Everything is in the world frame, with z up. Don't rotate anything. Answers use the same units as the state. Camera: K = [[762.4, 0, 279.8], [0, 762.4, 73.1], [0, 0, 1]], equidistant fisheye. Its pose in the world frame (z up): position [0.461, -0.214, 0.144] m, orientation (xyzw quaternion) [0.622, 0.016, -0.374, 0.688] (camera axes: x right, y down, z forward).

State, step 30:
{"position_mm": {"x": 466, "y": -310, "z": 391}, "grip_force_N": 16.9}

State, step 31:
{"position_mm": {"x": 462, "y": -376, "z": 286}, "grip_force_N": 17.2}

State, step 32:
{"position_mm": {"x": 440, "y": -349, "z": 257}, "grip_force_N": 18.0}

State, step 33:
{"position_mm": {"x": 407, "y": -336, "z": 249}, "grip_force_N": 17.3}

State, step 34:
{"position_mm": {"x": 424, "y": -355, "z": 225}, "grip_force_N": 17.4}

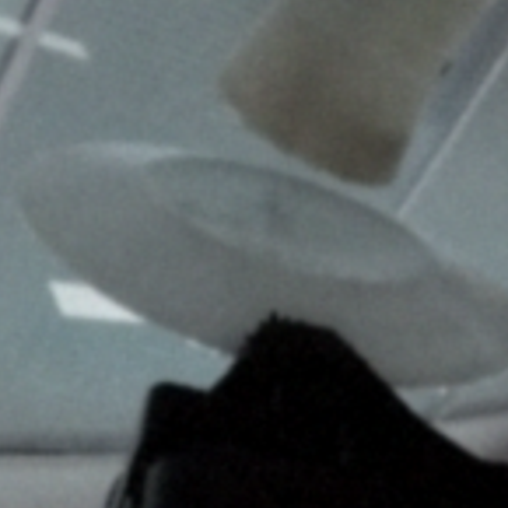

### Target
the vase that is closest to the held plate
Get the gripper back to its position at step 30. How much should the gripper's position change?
{"x": 42, "y": 45, "z": 166}
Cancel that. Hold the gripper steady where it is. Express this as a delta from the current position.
{"x": 0, "y": 0, "z": 0}
